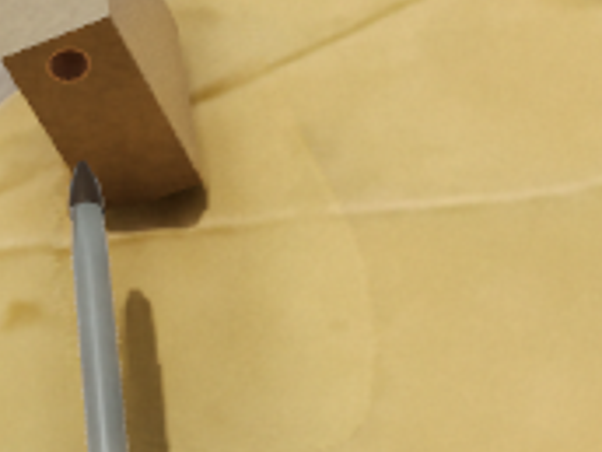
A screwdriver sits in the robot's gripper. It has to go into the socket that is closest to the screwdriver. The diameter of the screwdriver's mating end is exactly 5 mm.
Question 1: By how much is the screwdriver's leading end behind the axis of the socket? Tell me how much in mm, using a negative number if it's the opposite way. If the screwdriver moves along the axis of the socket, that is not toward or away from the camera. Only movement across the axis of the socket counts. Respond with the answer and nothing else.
7.2

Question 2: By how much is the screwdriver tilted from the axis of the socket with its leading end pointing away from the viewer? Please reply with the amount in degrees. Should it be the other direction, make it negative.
-3

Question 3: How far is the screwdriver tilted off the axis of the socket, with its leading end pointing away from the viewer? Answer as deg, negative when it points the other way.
-3
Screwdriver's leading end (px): [82, 162]
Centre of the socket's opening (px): [68, 65]
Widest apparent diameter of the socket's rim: 39 px
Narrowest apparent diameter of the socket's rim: 30 px
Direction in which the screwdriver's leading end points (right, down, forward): [-0.03, -0.72, 0.69]
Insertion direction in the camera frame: [-0.03, -0.69, 0.73]
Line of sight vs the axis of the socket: 40°
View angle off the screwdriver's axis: 46°
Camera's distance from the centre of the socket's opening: 25.8 cm
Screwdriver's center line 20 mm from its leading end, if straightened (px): [91, 263]
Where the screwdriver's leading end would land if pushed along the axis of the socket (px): [76, 102]
